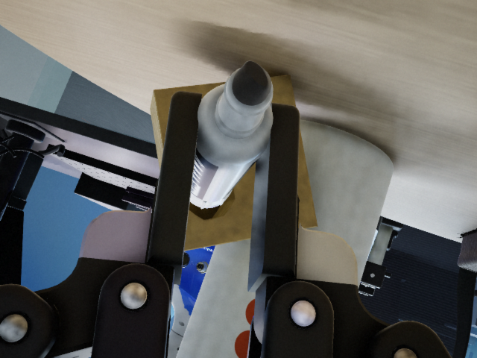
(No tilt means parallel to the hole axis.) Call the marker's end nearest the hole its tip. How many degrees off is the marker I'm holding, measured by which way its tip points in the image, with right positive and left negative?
5°
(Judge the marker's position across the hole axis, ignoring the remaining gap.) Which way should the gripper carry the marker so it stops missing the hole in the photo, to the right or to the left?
It should carry it to the right.
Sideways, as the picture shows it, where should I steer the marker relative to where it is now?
Further right
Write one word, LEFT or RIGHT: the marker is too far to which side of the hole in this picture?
LEFT
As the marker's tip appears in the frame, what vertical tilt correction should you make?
Tip tilted up
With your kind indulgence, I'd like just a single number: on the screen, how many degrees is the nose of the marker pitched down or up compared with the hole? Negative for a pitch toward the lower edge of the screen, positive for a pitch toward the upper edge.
-3°
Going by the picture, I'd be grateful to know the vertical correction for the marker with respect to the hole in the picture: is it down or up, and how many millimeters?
Down, 1.0 mm
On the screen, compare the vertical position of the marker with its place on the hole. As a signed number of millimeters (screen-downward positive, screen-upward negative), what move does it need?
+1.0 mm
